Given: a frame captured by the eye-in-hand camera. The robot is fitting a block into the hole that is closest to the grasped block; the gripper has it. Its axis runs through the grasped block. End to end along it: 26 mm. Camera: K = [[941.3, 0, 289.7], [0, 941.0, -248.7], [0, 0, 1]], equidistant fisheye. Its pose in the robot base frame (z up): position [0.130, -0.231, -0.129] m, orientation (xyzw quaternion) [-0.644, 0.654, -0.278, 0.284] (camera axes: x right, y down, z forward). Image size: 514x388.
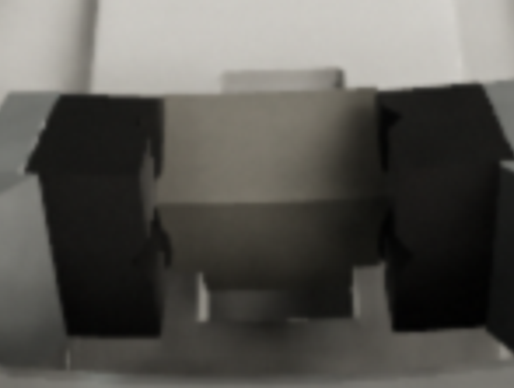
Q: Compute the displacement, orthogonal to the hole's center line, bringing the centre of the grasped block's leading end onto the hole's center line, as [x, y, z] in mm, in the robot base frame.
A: [-1.5, 0.1, 0.0]
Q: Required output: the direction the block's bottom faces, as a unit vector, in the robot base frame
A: [-0.15, 0.00, -0.99]
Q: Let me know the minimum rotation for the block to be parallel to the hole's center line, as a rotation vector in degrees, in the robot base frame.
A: [0, -9, 0]
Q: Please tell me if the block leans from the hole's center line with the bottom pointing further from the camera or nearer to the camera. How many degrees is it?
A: nearer, 9 deg
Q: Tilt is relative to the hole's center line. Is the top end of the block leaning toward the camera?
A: No
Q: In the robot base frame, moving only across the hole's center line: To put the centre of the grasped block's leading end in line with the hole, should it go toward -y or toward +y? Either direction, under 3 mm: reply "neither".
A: neither
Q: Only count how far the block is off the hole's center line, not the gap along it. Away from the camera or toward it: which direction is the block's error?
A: Away from the camera.
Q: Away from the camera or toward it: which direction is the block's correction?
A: Toward the camera.
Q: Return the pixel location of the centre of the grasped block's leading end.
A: [278, 258]
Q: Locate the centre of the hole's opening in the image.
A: [278, 280]
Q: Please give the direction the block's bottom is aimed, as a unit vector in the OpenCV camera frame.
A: [0.02, 0.82, 0.57]
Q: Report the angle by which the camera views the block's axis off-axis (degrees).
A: 25 deg
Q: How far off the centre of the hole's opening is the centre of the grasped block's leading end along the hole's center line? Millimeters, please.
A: Unclear when looking along the axis: probably 0 to 7 mm. A look from the side would settle it.
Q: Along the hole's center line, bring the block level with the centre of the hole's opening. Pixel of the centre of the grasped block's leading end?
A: [279, 268]
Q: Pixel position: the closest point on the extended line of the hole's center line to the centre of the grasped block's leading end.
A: [277, 271]
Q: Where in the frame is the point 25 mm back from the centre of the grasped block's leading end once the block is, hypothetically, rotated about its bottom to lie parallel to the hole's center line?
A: [271, 185]
